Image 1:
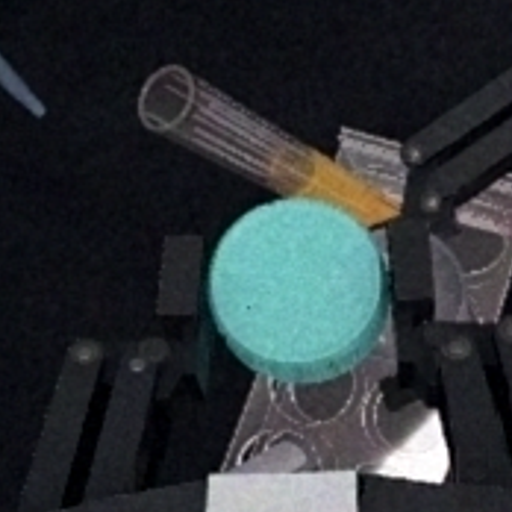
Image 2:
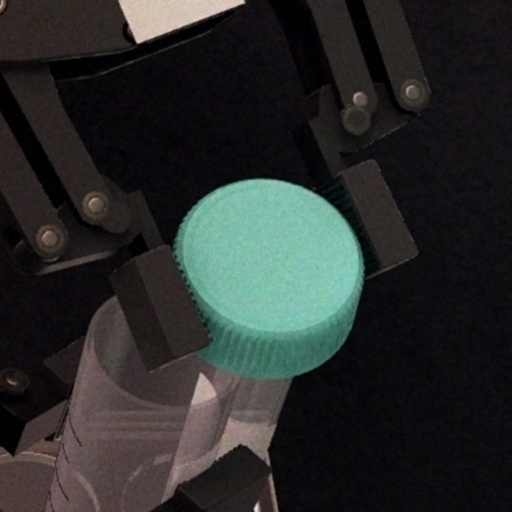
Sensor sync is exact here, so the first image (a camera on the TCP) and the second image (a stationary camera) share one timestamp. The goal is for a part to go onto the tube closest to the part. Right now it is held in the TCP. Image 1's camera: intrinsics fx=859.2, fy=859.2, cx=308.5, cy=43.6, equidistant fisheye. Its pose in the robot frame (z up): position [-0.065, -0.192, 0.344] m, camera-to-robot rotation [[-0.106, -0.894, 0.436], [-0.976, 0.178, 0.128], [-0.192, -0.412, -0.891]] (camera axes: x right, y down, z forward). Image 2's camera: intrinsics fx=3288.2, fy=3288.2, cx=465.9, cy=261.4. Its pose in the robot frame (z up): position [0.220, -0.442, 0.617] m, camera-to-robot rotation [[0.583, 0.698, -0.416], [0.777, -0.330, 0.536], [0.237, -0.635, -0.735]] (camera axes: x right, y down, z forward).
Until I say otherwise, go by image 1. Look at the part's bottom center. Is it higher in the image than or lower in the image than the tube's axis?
lower
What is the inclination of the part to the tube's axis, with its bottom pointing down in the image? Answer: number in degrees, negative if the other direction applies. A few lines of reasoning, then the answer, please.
Bottom at (302, 298)
10 mm back along its center line: (297, 284)
If it were straight, that would be at (291, 290)
The difference has a component of 5.9 px up in the image
At about 5.3 px/mm, that's 5.9 / 5.3 = 1.1 mm
Its back end leans asin(1.1 / 10) = 6° that way, so its bottom points down in the image
Answer: 6
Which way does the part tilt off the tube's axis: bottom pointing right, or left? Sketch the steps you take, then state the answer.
Bottom at (302, 298)
10 mm back along its center line: (297, 284)
If it were straight, that would be at (291, 290)
The difference has a component of 5.8 px right
At about 5.31 px/mm, that's 5.8 / 5.31 = 1.1 mm
Its back end leans asin(1.1 / 10) = 6° that way, so its bottom points left
Answer: left
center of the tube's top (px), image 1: (396, 294)
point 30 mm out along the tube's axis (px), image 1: (379, 270)
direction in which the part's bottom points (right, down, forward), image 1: [0.08, 0.52, 0.85]
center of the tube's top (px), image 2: (166, 347)
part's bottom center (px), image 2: (259, 295)
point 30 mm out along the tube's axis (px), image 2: (197, 237)
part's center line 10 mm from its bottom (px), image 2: (267, 266)
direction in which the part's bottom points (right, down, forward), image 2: [-0.20, 0.52, 0.83]
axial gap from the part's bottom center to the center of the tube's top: 6.0 mm
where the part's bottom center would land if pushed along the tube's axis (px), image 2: (253, 316)
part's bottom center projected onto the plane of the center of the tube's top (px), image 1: (308, 302)
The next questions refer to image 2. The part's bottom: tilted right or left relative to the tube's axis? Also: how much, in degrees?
1° right
